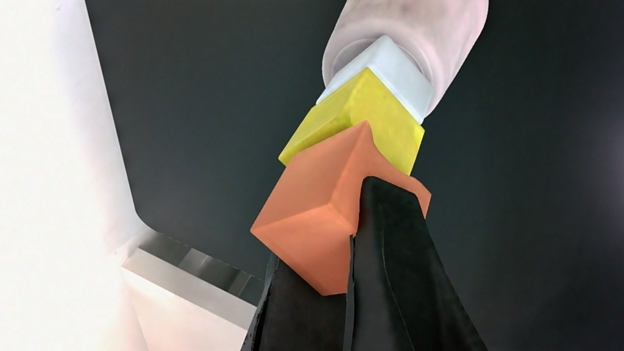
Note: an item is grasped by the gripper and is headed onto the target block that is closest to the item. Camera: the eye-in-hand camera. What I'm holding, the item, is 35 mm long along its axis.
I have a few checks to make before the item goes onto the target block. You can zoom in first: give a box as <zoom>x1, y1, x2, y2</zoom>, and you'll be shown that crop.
<zoom>190, 30, 510, 350</zoom>
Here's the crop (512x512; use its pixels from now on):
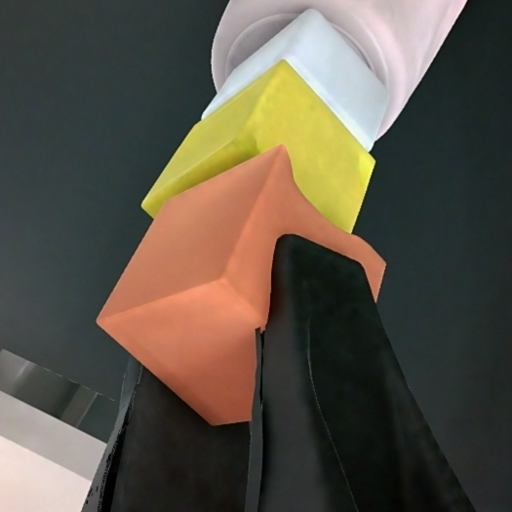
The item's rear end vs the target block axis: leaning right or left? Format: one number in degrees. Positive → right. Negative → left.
1
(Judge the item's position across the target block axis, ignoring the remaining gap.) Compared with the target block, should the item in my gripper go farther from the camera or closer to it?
It should go farther from the camera.
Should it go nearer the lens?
No
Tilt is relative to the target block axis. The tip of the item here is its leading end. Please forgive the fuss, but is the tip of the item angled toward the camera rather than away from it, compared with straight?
Yes
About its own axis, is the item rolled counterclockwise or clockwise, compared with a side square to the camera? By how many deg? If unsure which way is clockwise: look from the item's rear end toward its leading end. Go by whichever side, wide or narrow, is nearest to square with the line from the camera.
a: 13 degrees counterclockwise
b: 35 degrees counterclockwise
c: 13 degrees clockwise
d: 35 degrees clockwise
d
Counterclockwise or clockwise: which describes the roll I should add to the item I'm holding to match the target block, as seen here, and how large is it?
Counterclockwise, 5°.
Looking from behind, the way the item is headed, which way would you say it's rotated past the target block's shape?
Clockwise.
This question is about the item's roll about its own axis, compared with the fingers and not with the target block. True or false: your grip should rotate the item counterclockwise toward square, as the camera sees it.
True
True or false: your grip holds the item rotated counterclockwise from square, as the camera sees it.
False
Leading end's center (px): (272, 229)
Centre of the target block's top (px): (237, 230)
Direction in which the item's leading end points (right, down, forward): [0.36, -0.69, 0.63]
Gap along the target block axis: 1.8 mm
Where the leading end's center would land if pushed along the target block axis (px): (274, 224)
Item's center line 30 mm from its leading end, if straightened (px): (222, 336)
